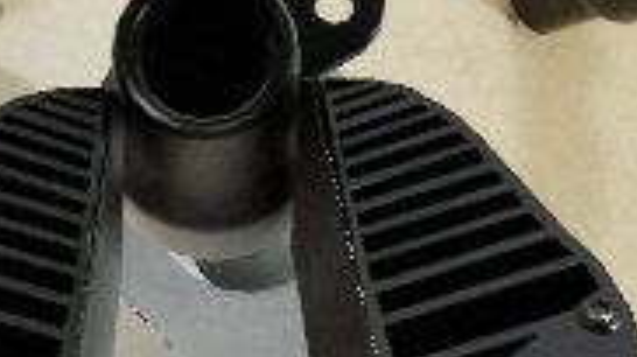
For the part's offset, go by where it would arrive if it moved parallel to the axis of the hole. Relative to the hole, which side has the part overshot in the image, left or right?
Right

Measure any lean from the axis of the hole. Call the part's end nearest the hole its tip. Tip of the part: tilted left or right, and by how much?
Left by 8°

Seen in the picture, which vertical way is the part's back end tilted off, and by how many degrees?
Up, 5°

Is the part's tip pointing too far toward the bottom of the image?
Yes

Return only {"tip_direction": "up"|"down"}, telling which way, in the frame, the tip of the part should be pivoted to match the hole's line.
{"tip_direction": "up"}
